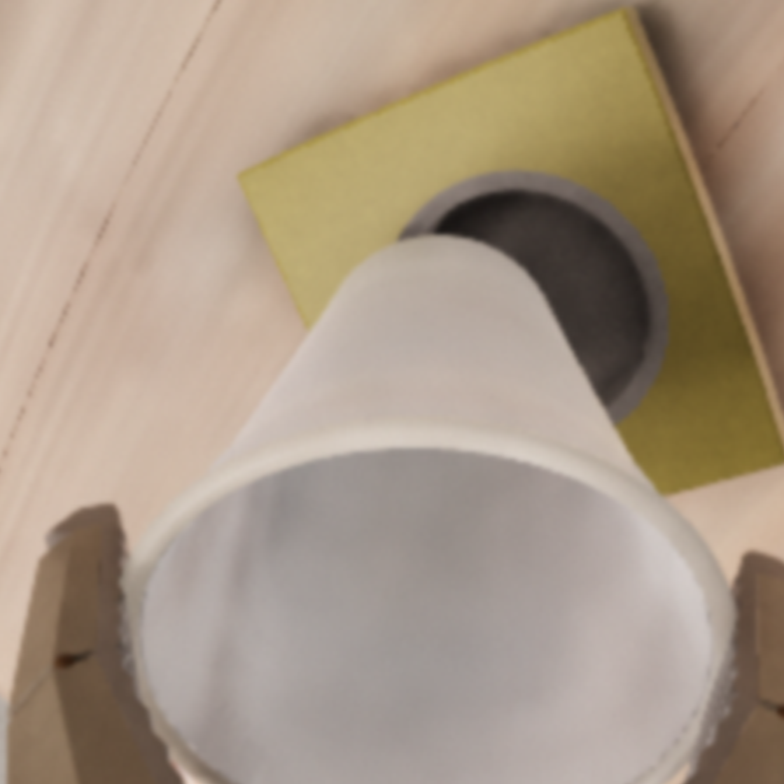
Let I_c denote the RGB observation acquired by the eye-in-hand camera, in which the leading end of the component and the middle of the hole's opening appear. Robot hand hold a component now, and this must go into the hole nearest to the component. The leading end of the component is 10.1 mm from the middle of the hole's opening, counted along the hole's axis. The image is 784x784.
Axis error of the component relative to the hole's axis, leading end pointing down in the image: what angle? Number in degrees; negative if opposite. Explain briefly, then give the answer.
Leading end at [439, 337]
50 mm back along its center line: [436, 439]
If it were straight, that would be at [378, 410]
The difference has a component of 25.3 px down in the image
At about 3.94 px/mm, that's 25.3 / 3.94 = 6.4 mm
Its tail end leans asin(6.4 / 50) = 7° that way, so its leading end points up in the image
Answer: -7
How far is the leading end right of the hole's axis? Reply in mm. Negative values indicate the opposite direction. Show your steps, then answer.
Leading end at [439, 337], hole at [522, 315]
Gap along the axis ≈ 10.1 mm
Pushed straight in, it lands at [450, 325]
Its miss has a component of 72.3 px left
Scale that way ≈ 3.51 px/mm
Offset = 72.3 / 3.51 = 20.6 mm
Answer: -20.6
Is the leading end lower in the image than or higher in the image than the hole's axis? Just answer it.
Lower
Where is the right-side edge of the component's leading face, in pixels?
[551, 334]
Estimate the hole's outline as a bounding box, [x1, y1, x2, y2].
[401, 190, 648, 432]
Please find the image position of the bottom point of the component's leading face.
[440, 431]
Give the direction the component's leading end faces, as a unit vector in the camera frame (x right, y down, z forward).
[0.01, -0.50, 0.86]
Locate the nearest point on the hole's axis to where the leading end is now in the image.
[514, 327]
